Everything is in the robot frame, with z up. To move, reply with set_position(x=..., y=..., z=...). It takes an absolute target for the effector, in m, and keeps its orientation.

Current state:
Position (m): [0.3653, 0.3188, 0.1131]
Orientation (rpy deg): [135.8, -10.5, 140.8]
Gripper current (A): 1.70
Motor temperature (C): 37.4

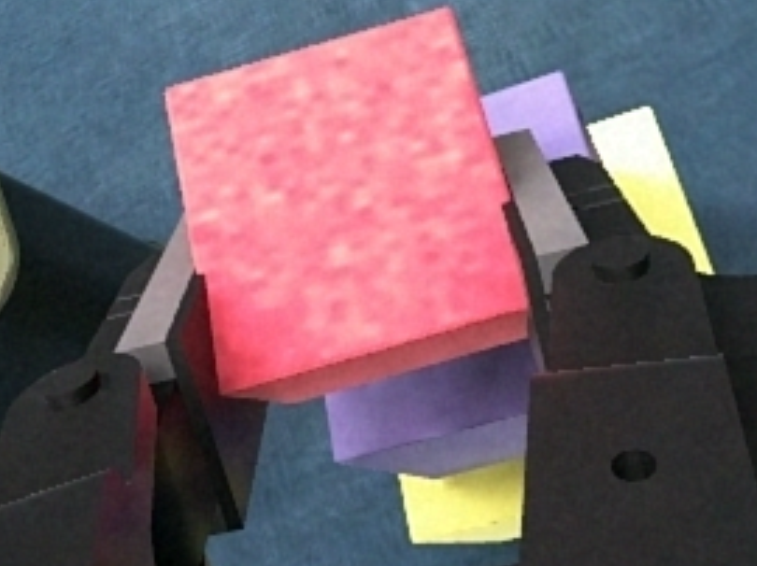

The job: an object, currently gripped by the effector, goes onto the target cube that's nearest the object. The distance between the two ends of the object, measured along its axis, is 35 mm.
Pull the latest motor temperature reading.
37.4 C
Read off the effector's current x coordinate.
0.3653
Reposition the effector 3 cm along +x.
set_position(x=0.3953, y=0.3188, z=0.1131)
